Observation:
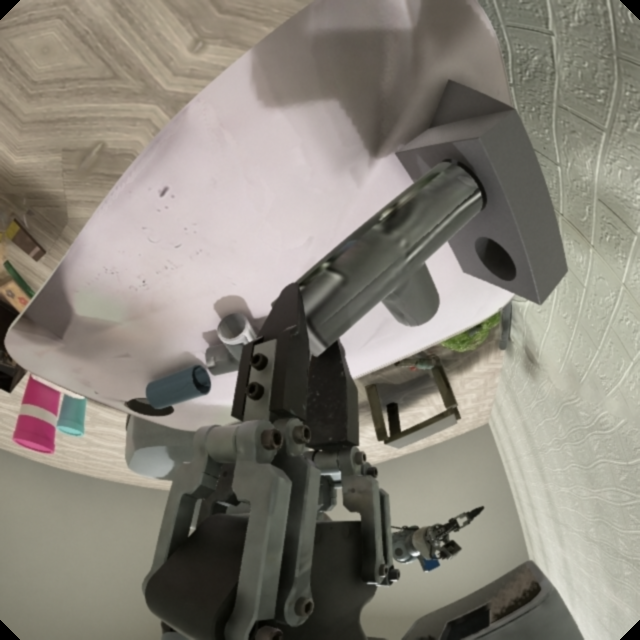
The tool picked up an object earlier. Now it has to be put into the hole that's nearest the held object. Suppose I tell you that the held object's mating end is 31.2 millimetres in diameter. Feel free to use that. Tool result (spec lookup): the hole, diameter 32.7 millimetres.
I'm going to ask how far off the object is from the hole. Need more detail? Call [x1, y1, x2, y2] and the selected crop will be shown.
[250, 80, 560, 390]
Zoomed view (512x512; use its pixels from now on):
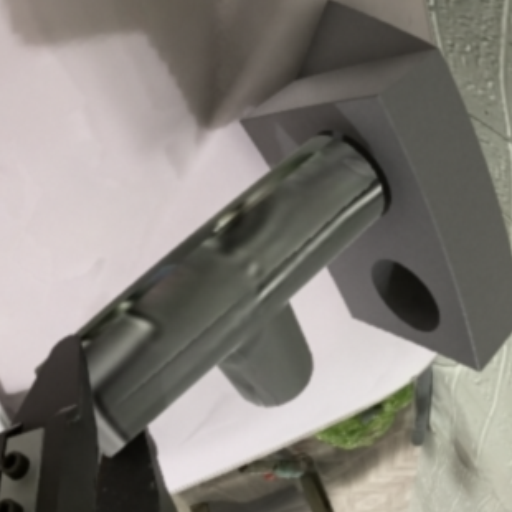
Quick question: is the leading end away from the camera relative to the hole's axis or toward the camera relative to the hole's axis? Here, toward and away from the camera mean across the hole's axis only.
Toward
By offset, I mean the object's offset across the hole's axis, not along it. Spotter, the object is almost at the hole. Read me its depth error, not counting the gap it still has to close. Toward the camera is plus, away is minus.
+3.3 mm
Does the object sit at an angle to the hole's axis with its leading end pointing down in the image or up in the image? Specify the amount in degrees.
0 deg
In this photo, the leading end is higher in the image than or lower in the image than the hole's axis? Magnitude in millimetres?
Higher, 0.3 mm
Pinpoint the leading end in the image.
(343, 178)
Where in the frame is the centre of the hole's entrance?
(349, 174)
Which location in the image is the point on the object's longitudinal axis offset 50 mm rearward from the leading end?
(228, 276)
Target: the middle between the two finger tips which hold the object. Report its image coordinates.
(100, 369)
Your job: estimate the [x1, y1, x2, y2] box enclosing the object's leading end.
[305, 134, 384, 220]
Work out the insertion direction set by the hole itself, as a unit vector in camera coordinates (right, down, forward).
[0.75, -0.66, -0.06]
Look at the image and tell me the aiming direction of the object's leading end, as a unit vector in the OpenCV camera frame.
[0.75, -0.66, -0.03]
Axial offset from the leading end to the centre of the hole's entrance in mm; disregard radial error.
4.8 mm
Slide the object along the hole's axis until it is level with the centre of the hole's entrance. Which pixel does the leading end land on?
(353, 170)
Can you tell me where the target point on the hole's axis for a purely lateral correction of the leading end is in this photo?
(340, 182)
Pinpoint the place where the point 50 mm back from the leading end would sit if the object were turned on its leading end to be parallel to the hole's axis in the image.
(228, 278)
